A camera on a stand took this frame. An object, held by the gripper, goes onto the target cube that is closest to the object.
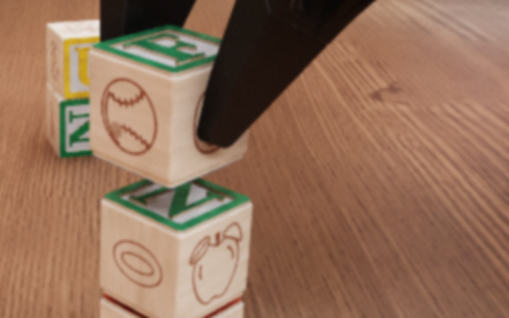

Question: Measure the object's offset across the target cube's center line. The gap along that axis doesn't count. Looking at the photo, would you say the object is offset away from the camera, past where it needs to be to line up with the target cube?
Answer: No
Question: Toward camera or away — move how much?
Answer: 2.4 mm away from the camera.
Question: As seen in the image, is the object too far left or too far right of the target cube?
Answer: Too far left
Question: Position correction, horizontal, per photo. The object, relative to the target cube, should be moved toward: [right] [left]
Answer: Right
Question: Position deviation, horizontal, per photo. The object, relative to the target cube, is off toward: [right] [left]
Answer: Left
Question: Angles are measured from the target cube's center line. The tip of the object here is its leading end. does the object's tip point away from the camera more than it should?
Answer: yes
